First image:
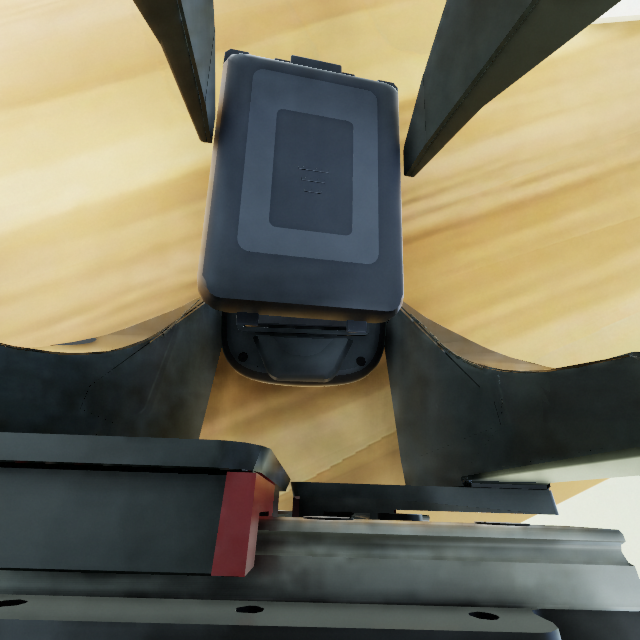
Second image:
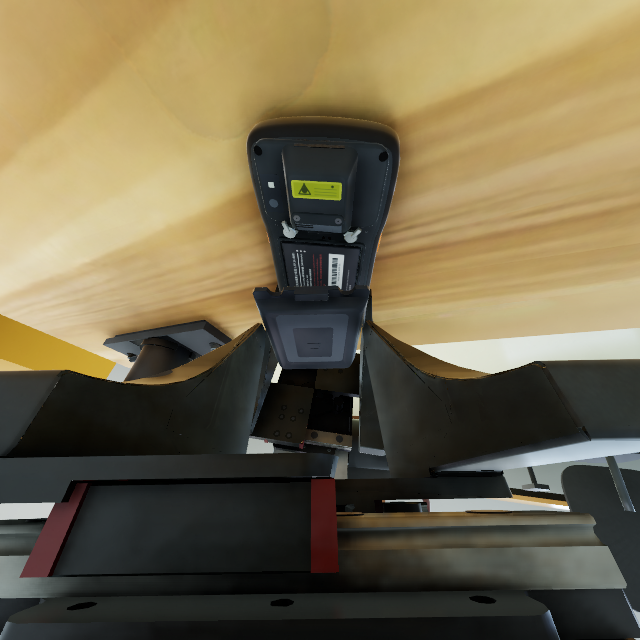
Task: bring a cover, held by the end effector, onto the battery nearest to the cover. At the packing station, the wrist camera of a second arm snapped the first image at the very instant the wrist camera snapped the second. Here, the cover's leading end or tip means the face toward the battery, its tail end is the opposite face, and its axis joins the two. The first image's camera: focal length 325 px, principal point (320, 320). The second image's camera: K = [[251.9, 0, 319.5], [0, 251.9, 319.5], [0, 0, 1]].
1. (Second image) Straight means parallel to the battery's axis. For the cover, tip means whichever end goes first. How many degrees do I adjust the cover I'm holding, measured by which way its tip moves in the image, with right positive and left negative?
8.4°
